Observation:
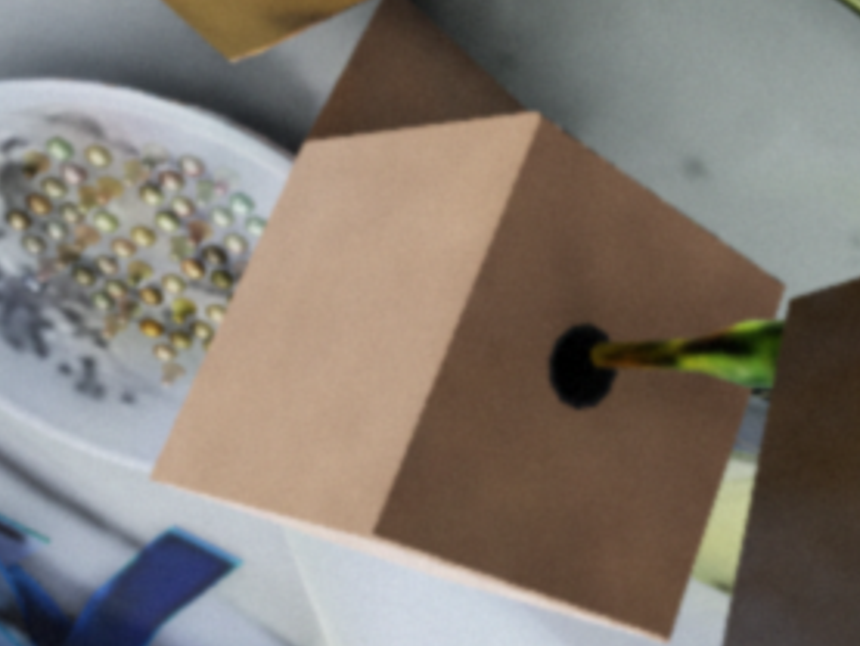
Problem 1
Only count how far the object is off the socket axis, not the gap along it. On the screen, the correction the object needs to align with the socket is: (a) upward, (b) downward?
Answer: (b) downward
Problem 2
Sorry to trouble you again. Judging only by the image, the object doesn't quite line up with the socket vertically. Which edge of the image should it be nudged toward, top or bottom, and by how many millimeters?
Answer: Bottom, 2 mm
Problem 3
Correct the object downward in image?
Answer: Yes
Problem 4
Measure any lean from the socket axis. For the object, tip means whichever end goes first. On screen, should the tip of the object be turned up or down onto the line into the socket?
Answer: up
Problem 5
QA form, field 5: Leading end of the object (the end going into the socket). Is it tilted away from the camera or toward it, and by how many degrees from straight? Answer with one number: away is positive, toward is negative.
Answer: -6°
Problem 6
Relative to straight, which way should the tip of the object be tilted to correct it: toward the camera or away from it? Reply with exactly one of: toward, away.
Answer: away
